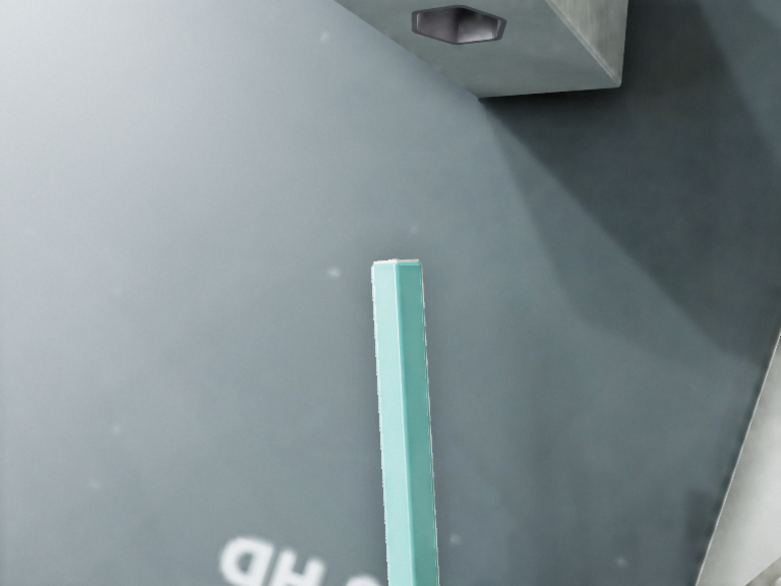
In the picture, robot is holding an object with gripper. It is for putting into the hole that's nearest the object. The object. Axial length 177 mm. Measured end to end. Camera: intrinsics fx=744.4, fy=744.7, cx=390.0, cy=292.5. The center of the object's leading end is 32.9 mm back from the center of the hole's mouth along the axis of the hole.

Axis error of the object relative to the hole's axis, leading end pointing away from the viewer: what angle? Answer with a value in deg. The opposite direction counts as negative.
-2
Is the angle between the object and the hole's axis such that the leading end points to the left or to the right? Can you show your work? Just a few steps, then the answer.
Leading end at (396, 259)
30 mm back along its center line: (408, 481)
If it were straight, that would be at (377, 482)
The difference has a component of 31.0 px to the right
At about 7.44 px/mm, that's 31.0 / 7.44 = 4.2 mm
Its tail end leans asin(4.2 / 30) = 8° that way, so its leading end points to the left
Final answer: Left
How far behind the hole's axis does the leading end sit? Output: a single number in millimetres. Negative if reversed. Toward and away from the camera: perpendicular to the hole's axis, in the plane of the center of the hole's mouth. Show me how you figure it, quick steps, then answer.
Leading end at (396, 259), hole at (457, 26)
Gap along the axis ≈ 32.9 mm
Pushed straight in, it lands at (417, 16)
Its miss has a component of 6.6 px toward the viewer
Scale that way ≈ 2.79 px/mm
Offset = 6.6 / 2.79 = 2.4 mm
Final answer: -2.4
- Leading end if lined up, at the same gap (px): (437, 263)
